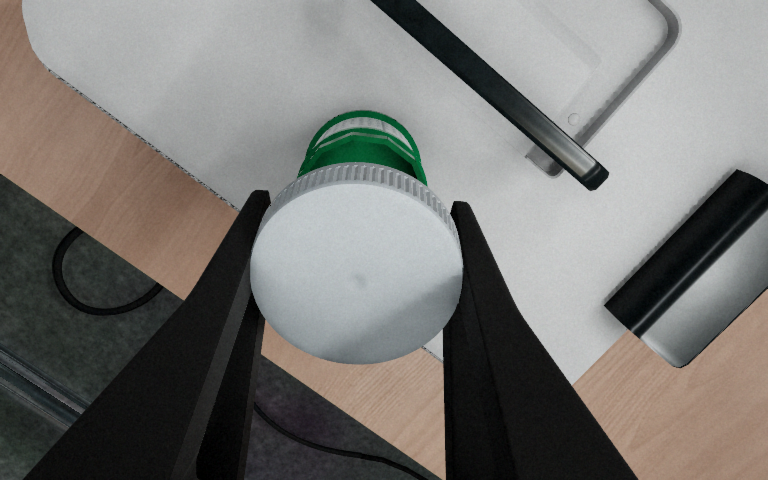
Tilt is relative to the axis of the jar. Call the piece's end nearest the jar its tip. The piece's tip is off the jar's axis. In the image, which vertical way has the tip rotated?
Up
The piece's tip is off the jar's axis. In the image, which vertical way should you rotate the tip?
Down
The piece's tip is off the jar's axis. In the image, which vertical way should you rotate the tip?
Down
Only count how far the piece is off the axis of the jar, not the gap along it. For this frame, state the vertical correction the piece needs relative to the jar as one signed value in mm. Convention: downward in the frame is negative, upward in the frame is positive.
+2.2 mm
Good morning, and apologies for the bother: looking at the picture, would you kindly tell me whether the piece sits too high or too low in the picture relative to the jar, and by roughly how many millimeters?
Too low, by 2.2 mm
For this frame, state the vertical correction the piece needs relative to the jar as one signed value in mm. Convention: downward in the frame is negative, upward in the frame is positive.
+2.2 mm
